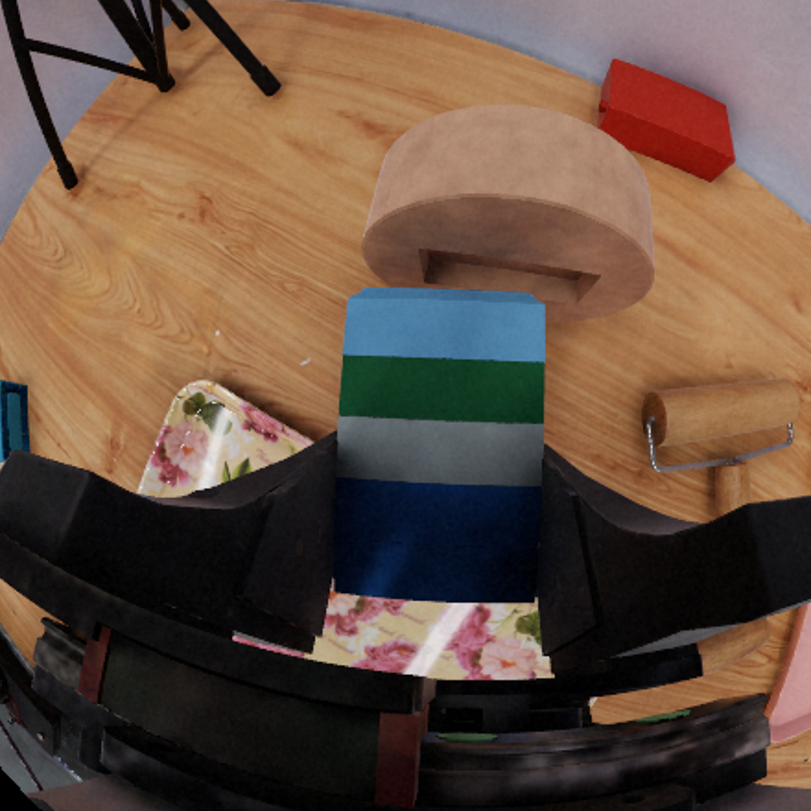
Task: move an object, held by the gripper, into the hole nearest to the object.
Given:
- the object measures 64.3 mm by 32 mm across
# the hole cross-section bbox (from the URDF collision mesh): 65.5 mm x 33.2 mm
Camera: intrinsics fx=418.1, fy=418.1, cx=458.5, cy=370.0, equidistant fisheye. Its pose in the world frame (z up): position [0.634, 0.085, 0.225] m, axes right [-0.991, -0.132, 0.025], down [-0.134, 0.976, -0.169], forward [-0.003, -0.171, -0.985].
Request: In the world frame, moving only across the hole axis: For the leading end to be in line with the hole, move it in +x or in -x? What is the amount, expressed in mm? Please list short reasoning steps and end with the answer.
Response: Move right ≈ 20.5 mm, along [-1.00, 0.00, 0.02]
Move away from the camera ≈ 6.2 mm, along [-0.02, 0.00, -1.00]
x: 20.5 × -1.0 + 6.2 × -0.02 = -20.6 mm
Answer: -x, 20.6 mm
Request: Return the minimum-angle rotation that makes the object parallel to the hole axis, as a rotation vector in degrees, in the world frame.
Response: [0, 0, -5]
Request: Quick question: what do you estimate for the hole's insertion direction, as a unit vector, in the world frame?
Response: [0.00, -1.00, 0.00]
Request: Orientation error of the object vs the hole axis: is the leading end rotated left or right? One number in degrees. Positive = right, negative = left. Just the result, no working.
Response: -5
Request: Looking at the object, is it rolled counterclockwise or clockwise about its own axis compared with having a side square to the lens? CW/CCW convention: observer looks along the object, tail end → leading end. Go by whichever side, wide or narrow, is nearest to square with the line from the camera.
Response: Counterclockwise
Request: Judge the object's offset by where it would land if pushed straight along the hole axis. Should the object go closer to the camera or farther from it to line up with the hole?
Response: Farther
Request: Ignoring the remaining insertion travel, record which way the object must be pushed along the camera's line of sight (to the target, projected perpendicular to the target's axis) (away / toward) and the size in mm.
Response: Away, 6.2 mm
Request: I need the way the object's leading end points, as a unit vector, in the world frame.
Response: [0.09, -1.00, 0.00]
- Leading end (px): [447, 301]
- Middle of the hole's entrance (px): [506, 278]
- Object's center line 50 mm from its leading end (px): [441, 442]
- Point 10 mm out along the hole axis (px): [503, 302]
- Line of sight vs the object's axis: 71°
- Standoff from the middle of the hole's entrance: 14.7 mm
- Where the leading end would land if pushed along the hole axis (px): [453, 264]
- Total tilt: 5°
